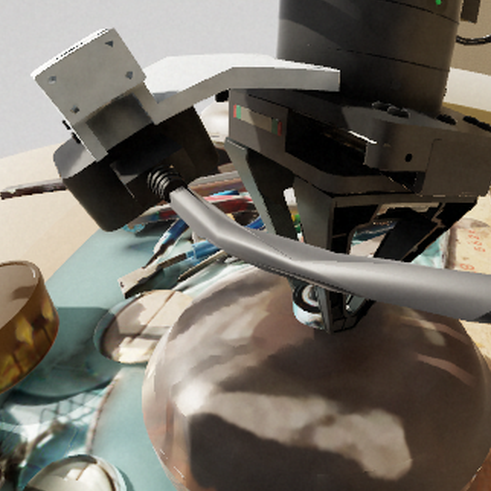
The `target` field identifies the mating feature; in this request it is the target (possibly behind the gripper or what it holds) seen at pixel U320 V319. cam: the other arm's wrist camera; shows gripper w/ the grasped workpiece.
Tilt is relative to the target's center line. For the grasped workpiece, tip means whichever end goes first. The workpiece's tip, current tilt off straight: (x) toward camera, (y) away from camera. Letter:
y
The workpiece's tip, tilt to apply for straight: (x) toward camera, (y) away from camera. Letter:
x
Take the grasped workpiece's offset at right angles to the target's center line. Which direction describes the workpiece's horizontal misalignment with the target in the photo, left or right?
Right
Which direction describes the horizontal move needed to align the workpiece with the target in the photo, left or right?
Left
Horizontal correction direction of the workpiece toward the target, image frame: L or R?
L
